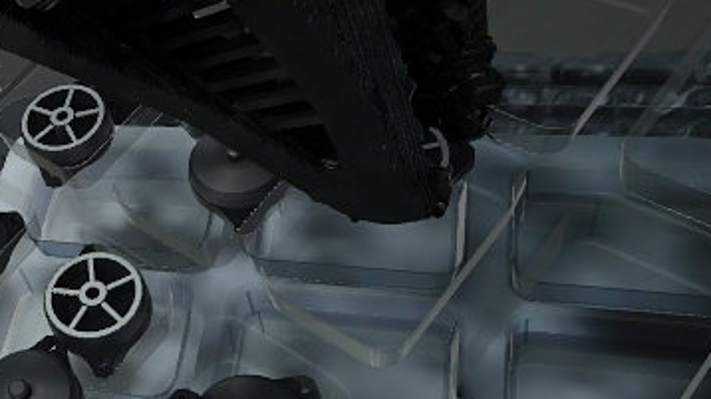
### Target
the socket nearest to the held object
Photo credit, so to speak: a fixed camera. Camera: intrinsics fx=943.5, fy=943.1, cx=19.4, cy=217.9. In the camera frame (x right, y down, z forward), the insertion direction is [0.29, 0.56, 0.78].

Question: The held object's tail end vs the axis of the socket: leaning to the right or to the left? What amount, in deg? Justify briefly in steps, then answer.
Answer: Lower end at [388, 176]
10 mm back along its center line: [391, 139]
If it were straight, that would be at [389, 139]
The difference has a component of 2.5 px to the right
At about 6.78 px/mm, that's 2.5 / 6.78 = 0.4 mm
Its tail end leans asin(0.4 / 10) = 2° that way, so its lower end points to the left
Answer: Right, 2 degrees
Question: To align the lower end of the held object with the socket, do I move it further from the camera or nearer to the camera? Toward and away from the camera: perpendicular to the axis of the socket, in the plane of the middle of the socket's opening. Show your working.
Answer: Lower end at [388, 176], socket at [391, 222]
Gap along the axis ≈ 1.2 mm
Pushed straight in, it lands at [388, 180]
Its miss has a component of 41.1 px further from the camera
Scale that way ≈ 4.95 px/mm
Offset = 41.1 / 4.95 = 8.3 mm
Answer: Nearer
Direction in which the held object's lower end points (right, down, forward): [0.26, 0.55, 0.79]
